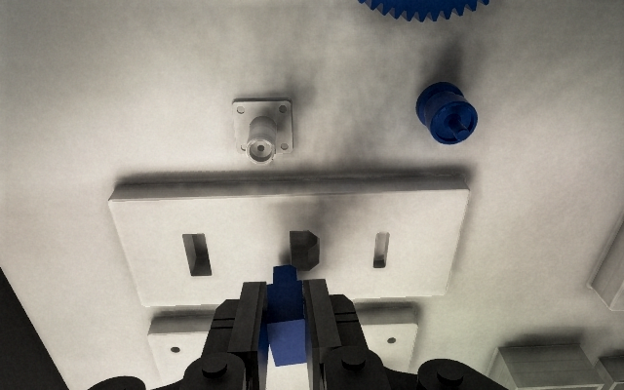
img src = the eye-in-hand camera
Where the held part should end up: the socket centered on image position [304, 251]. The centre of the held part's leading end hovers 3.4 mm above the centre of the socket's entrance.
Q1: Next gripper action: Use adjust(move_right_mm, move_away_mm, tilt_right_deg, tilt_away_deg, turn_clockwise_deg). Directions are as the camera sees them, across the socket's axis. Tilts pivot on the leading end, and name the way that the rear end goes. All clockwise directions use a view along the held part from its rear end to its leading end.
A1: adjust(6.1, -11.1, -1, 0, 0)
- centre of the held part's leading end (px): (288,282)
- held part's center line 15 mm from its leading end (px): (288,315)
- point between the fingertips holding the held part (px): (286,320)
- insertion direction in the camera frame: [-0.05, -0.56, 0.83]
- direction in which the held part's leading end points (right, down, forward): [-0.06, -0.56, 0.83]
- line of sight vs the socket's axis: 41.4°
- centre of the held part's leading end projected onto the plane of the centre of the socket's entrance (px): (288,275)
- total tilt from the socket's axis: 0.8°
